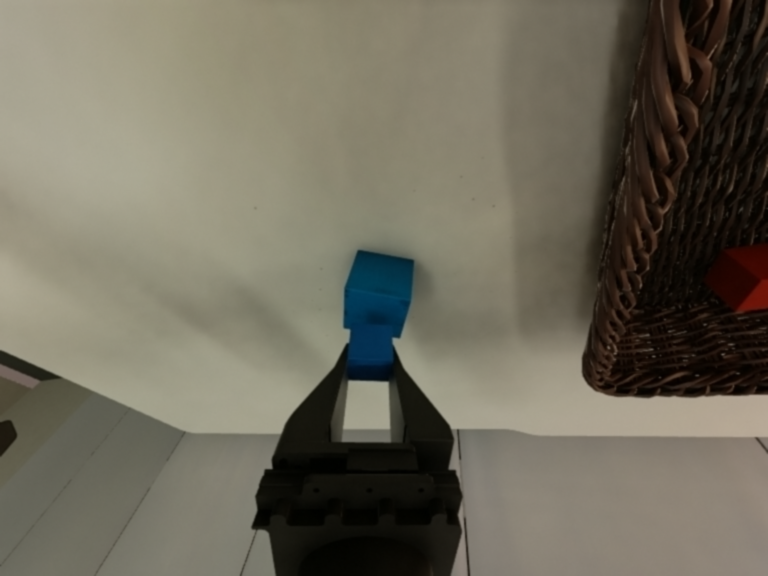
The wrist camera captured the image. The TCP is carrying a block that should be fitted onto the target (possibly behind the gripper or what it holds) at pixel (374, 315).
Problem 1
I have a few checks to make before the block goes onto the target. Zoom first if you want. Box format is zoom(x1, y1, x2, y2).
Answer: zoom(290, 250, 430, 390)
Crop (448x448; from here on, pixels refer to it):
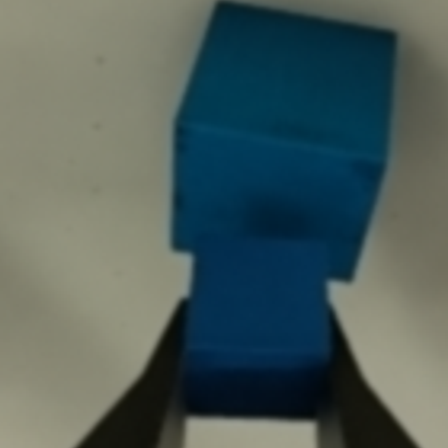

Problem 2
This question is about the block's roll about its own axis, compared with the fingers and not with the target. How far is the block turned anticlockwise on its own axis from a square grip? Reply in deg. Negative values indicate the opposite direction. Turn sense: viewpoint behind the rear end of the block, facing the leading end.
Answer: -2

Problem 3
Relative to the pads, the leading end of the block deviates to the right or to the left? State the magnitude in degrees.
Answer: 0 degrees

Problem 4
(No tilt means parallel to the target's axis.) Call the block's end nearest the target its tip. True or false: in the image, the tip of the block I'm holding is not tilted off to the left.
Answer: False

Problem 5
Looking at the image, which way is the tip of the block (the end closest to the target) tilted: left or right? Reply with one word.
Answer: left

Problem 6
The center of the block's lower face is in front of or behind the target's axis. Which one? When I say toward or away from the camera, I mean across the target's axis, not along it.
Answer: Behind

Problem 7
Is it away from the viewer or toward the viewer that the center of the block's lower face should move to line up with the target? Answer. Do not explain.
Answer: Toward

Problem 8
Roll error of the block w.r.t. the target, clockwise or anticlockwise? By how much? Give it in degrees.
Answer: Anticlockwise, 2 degrees

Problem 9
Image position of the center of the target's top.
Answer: x=269, y=211

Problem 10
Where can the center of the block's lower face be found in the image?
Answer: x=257, y=275

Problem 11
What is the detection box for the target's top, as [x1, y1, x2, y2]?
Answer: [168, 121, 390, 286]

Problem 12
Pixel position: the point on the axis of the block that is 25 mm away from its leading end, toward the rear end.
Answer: x=254, y=372

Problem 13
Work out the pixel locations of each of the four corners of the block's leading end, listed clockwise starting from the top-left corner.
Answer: x=195, y=232, x=326, y=239, x=312, y=313, x=193, y=307

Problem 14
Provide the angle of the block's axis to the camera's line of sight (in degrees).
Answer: 54 degrees

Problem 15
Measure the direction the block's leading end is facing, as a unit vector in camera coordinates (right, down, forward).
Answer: [-0.01, -0.69, 0.72]

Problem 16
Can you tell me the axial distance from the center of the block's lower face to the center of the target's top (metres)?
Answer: 0.018 m

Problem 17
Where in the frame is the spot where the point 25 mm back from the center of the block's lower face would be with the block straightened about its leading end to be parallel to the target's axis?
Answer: x=237, y=371

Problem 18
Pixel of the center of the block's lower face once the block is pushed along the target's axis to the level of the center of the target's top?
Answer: x=269, y=216

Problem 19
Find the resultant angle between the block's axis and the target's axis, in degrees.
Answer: 8 degrees
